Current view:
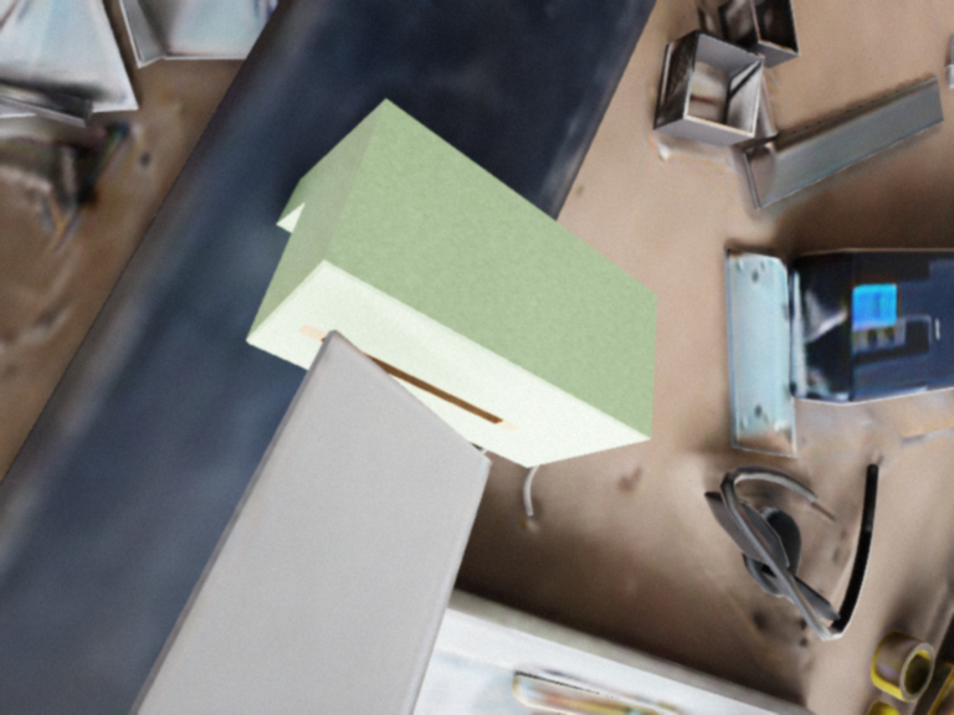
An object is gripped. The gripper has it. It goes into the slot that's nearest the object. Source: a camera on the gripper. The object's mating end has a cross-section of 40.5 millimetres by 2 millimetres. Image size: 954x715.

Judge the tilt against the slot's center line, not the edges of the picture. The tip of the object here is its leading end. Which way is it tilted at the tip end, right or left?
right

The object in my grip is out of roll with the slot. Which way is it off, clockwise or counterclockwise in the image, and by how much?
Clockwise, by 14°.

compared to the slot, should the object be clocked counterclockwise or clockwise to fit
counterclockwise

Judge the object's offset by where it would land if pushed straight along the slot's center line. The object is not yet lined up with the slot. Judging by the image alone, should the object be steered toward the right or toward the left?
Toward the left

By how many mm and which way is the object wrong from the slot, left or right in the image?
1 mm right

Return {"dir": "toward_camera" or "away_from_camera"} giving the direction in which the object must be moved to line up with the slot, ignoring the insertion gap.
{"dir": "away_from_camera"}

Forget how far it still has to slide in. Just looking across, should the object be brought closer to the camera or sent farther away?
farther away

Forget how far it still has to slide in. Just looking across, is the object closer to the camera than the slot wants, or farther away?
closer
